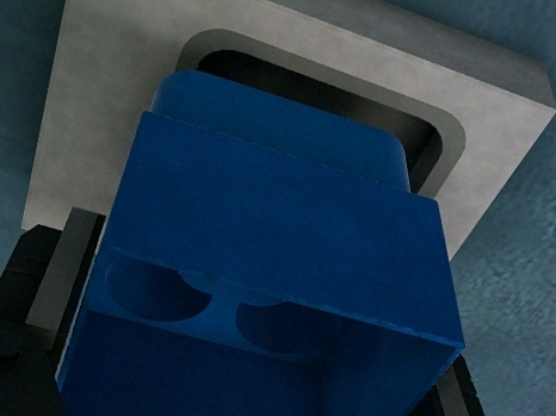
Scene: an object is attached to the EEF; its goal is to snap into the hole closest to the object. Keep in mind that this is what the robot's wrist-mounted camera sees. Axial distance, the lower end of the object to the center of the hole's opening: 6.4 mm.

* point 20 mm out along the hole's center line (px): [277, 236]
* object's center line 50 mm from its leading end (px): [235, 368]
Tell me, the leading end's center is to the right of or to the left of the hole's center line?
left
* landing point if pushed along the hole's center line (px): [256, 177]
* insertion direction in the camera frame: [0.13, -0.58, 0.81]
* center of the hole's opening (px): [287, 180]
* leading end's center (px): [252, 193]
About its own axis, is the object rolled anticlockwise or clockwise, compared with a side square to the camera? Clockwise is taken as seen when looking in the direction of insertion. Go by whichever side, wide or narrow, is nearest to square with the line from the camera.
clockwise
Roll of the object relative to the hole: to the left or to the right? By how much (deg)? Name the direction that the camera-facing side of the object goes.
right, 1 degree
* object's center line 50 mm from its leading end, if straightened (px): [211, 362]
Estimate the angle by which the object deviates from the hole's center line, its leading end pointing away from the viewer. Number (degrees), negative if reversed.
-1
